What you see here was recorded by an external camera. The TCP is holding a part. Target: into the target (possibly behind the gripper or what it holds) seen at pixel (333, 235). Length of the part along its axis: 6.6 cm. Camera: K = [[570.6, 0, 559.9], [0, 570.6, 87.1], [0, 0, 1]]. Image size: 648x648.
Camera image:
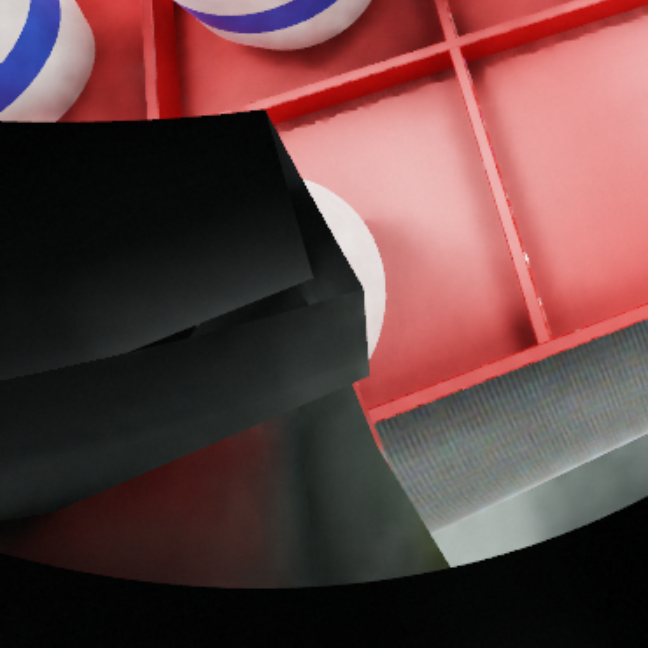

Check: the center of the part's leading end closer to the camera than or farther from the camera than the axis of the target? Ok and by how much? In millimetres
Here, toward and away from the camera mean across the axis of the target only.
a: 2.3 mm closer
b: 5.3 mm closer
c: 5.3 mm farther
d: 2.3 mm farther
c
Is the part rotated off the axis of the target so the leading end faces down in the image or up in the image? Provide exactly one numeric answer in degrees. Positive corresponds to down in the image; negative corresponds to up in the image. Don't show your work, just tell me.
-10
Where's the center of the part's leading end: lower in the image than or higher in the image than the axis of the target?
lower
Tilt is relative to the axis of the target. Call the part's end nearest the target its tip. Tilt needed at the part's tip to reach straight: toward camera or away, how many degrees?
Toward, 9°
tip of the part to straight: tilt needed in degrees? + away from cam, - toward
-9°
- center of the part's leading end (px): (254, 303)
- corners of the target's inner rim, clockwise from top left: (158, 141), (449, 48), (539, 345), (180, 481)
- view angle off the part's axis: 24 deg
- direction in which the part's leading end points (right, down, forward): [-0.07, 0.21, 0.97]
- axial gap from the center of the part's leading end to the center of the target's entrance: 11.9 mm
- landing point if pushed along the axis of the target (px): (283, 306)
